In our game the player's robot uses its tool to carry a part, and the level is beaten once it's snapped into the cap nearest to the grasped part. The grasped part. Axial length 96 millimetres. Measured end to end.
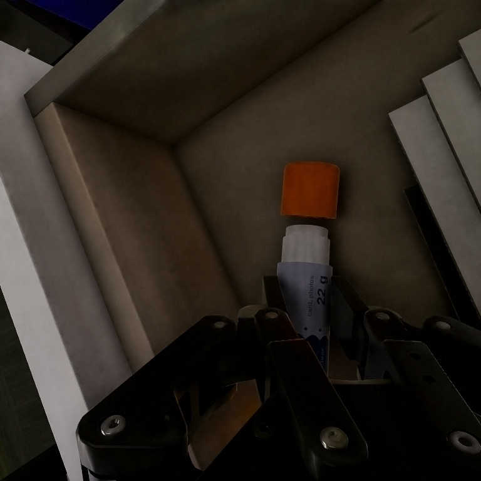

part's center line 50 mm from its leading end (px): (300, 332)
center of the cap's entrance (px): (307, 216)
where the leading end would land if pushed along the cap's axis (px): (307, 216)
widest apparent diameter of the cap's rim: 49 px
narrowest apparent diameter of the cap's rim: 1 px
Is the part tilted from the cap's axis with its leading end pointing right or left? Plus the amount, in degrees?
left, 1°
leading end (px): (306, 229)
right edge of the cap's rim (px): (332, 218)
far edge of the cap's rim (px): (307, 217)
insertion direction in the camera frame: [0.07, -1.00, -0.06]
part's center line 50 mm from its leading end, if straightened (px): (298, 327)
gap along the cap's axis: 7 mm
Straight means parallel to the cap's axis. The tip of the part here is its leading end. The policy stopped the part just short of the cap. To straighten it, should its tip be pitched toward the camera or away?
Its tip should be pitched toward the camera.
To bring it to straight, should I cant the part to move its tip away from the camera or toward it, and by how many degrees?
Tip toward the camera, 14°
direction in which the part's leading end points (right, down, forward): [0.09, -0.98, 0.19]
